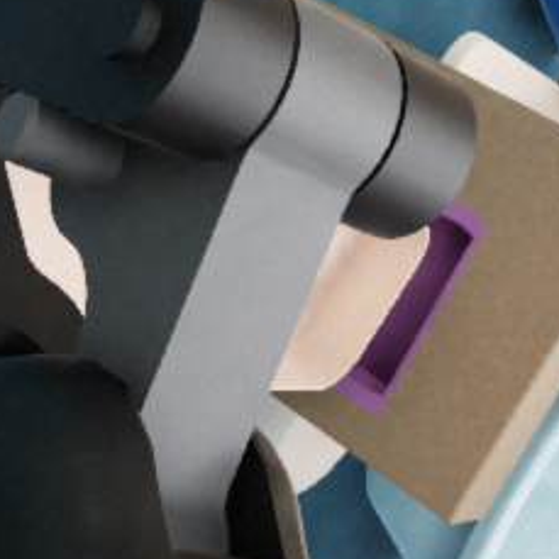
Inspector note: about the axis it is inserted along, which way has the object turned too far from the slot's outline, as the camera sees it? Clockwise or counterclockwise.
clockwise

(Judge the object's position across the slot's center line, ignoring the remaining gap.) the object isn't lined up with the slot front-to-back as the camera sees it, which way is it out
forward, toward the camera

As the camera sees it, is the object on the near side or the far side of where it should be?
the near side

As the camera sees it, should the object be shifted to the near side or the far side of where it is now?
the far side
